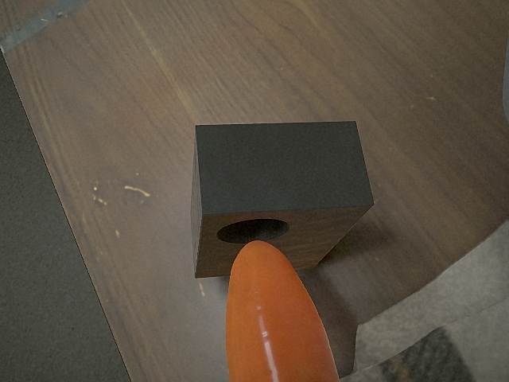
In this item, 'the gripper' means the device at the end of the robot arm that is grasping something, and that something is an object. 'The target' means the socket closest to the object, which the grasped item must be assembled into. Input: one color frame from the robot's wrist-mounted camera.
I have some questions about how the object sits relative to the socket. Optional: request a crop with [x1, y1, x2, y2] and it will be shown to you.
[130, 130, 380, 380]
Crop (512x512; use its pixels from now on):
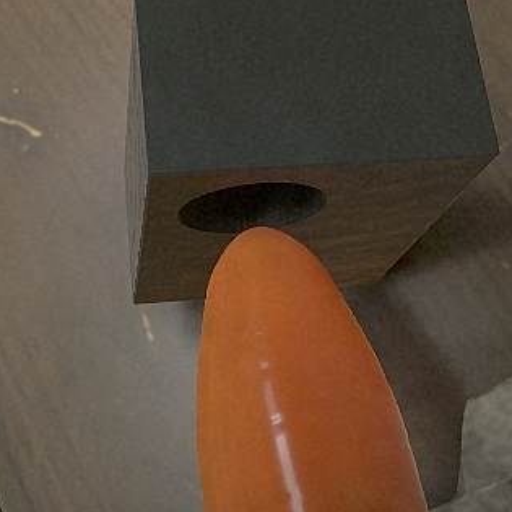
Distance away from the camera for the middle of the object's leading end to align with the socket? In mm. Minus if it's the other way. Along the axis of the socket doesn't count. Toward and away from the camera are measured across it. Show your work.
Leading end at [254, 229], socket at [252, 209]
Gap along the axis ≈ 5.7 mm
Pushed straight in, it lands at [251, 201]
Its miss has a component of 7.6 px nearer to the camera
Scale that way ≈ 1.56 px/mm
Offset = 7.6 / 1.56 = 4.9 mm
Answer: 4.9
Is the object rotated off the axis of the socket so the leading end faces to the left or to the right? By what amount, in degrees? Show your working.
Leading end at [254, 229]
30 mm back along its center line: [287, 381]
If it were straight, that would be at [272, 384]
The difference has a component of 14.9 px to the right
At about 5.41 px/mm, that's 14.9 / 5.41 = 2.8 mm
Its rear end leans asin(2.8 / 30) = 5° that way, so its leading end points to the left
Answer: 5 degrees left
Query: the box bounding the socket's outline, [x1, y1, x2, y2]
[177, 182, 326, 233]
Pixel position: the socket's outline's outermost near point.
[249, 183]
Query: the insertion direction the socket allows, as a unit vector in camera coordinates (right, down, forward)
[-0.11, -0.92, 0.39]
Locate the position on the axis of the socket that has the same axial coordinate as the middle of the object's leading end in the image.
[255, 236]
